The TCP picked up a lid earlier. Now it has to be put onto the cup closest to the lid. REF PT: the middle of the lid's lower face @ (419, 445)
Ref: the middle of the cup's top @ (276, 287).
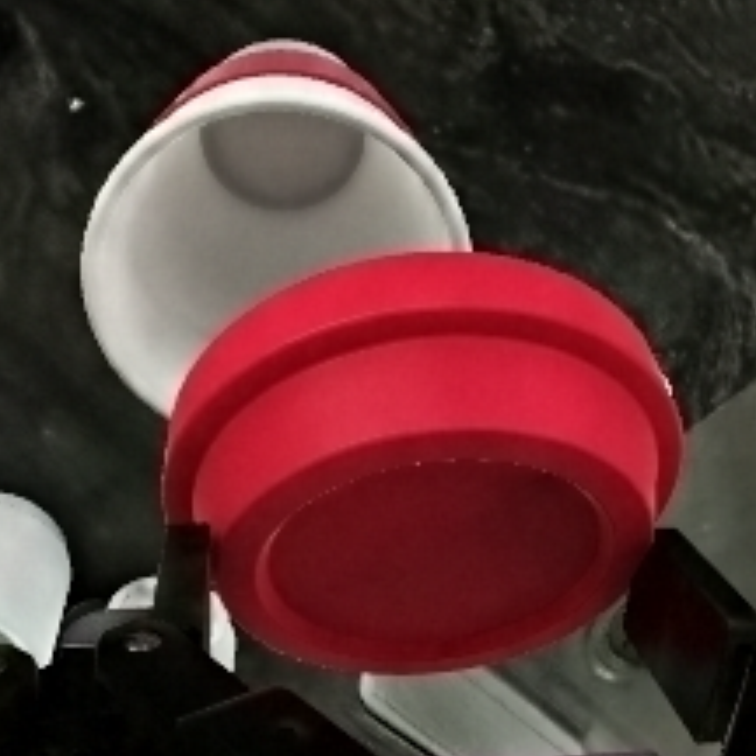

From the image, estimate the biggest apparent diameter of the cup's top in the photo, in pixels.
393 px
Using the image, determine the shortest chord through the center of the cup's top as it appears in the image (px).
357 px
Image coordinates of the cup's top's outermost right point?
(474, 270)
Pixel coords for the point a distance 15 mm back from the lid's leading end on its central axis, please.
(428, 509)
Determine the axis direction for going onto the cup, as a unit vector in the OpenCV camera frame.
[0.04, -0.59, 0.81]
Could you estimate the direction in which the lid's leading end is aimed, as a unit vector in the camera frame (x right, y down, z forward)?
[0.00, -0.80, 0.60]
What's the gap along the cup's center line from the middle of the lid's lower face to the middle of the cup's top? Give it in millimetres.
47.5 mm
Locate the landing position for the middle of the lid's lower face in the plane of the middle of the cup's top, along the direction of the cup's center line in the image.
(396, 335)
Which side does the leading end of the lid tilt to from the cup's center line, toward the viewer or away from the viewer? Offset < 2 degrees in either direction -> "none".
toward
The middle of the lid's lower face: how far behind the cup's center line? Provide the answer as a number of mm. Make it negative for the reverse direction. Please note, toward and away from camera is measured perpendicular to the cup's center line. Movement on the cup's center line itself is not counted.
14.9
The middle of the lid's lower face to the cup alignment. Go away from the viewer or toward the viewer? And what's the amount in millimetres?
toward, 14.9 mm
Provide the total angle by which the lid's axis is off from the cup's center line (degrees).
17 degrees
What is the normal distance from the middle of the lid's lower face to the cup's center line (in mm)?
30.2 mm
